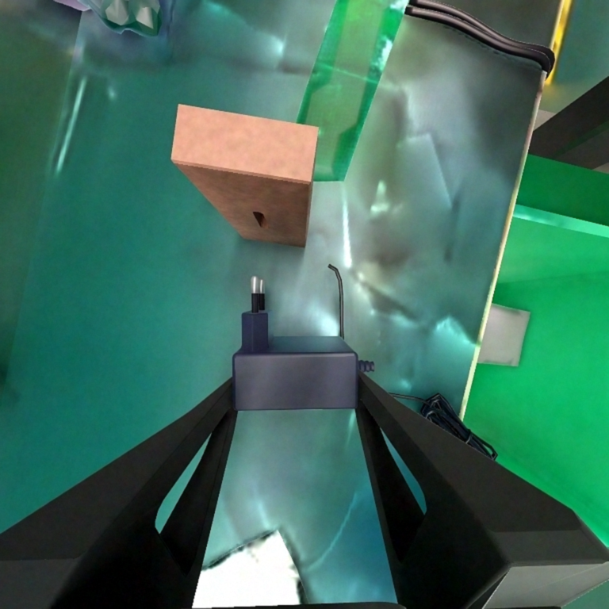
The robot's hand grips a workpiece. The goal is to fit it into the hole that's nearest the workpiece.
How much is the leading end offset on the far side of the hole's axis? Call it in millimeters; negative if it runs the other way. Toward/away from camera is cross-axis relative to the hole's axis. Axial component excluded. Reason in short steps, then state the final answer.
Leading end at (258, 277), hole at (261, 221)
Gap along the axis ≈ 30.3 mm
Pushed straight in, it lands at (266, 223)
Its miss has a component of 1.1 px away from the camera
Scale that way ≈ 0.61 px/mm
Offset = 1.1 / 0.61 = 1.8 mm
So: +1.8
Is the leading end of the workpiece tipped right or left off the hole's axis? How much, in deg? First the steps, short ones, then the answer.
Leading end at (258, 277)
50 mm back along its center line: (259, 365)
If it were straight, that would be at (245, 365)
The difference has a component of 13.7 px right
At about 1.81 px/mm, that's 13.7 / 1.81 = 7.6 mm
Its rear end leans asin(7.6 / 50) = 9° that way, so its leading end points left
So: 9° left
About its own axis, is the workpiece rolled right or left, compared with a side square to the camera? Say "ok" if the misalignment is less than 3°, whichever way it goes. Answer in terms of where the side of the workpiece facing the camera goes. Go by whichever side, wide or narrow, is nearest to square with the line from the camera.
Left
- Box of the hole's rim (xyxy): [252, 211, 269, 228]
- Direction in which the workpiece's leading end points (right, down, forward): [0.00, -1.00, -0.04]
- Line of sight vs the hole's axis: 71°
